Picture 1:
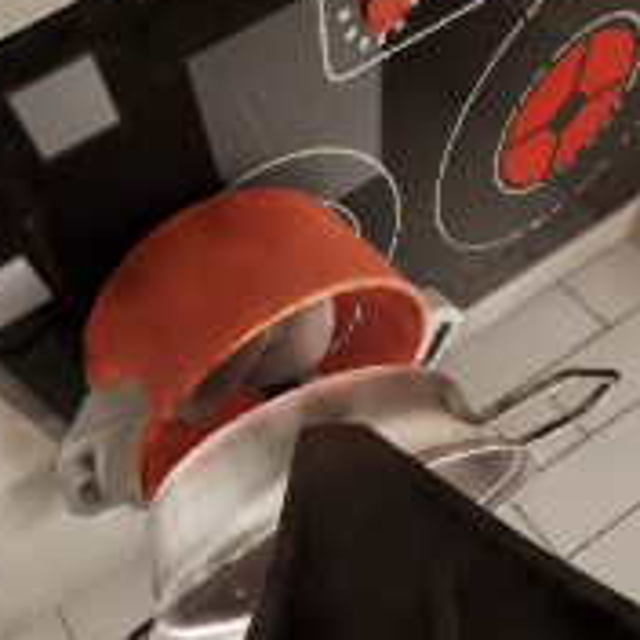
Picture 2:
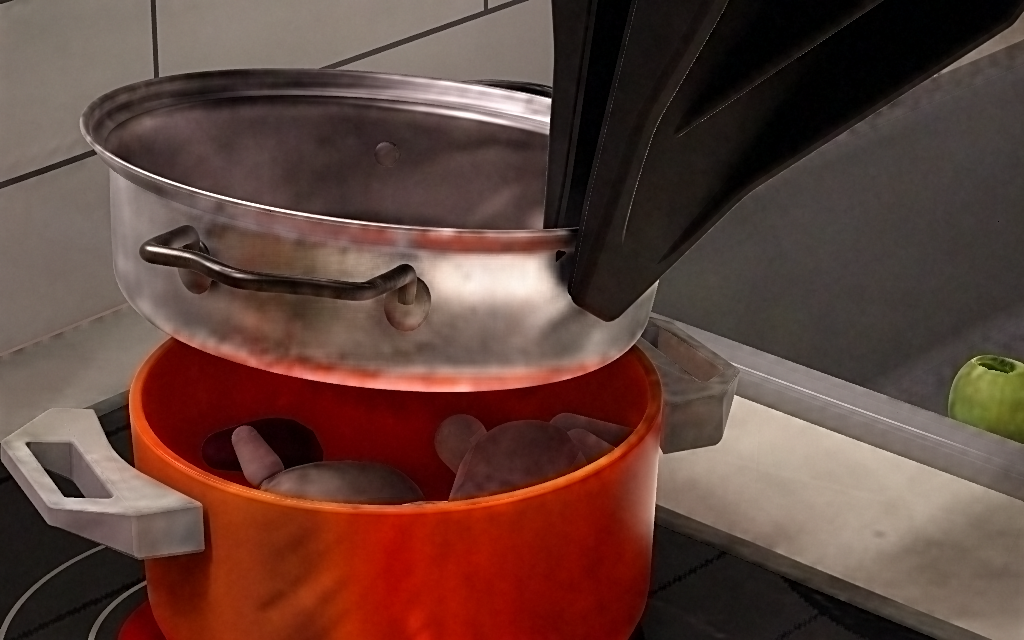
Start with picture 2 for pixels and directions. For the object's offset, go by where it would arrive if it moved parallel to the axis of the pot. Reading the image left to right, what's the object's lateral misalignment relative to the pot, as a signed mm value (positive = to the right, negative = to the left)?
-3 mm

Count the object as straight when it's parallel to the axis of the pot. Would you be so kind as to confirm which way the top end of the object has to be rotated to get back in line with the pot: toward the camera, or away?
Toward

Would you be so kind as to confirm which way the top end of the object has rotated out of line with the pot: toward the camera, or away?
Away

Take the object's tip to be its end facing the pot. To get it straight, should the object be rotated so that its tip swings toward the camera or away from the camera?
Away from the camera

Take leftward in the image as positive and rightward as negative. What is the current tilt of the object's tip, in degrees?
6°

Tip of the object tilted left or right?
Left

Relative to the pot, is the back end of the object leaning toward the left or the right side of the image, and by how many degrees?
Toward the right side, 6 degrees

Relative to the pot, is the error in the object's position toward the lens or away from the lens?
Away from the lens
